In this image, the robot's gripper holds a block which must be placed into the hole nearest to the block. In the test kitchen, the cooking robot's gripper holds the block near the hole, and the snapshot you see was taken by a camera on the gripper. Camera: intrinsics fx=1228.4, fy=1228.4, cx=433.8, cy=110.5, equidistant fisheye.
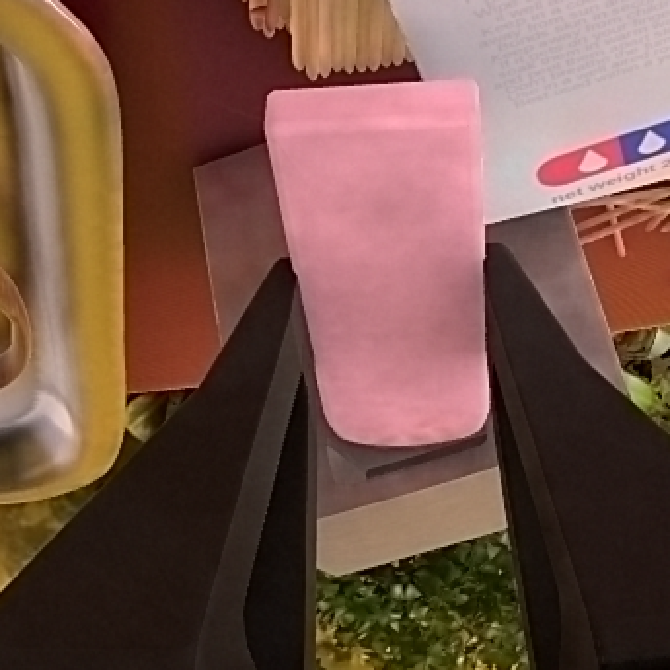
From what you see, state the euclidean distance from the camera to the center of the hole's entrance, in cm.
18.9 cm

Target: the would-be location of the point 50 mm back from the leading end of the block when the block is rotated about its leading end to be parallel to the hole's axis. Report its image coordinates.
[296, 315]

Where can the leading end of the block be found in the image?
[410, 430]

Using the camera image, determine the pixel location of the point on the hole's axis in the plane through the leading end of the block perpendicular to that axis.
[398, 434]

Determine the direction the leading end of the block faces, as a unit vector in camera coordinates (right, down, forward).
[0.05, 0.73, 0.68]

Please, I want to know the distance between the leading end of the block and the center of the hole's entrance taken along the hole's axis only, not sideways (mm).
4.2 mm

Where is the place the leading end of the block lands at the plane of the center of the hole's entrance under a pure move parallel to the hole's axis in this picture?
[417, 437]

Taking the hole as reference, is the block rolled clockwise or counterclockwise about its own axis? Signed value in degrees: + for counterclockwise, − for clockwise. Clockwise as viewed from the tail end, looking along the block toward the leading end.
-9

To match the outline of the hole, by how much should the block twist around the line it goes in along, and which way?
Anticlockwise, 9°.

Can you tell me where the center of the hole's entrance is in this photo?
[405, 441]

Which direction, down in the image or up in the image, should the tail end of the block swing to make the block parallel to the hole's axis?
down

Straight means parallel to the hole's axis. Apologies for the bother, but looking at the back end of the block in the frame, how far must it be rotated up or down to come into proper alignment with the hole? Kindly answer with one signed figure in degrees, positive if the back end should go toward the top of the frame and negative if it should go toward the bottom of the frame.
-17°

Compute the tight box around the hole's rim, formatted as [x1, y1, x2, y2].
[324, 393, 490, 488]

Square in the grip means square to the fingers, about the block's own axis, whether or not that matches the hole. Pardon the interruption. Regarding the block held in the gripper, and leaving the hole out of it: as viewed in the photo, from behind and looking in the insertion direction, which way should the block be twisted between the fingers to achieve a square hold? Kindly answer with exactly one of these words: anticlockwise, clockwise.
anticlockwise

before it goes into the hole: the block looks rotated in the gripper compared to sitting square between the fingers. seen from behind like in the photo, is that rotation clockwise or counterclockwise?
clockwise

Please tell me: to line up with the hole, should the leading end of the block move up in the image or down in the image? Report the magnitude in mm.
down, 0.6 mm

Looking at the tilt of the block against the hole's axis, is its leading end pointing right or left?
left
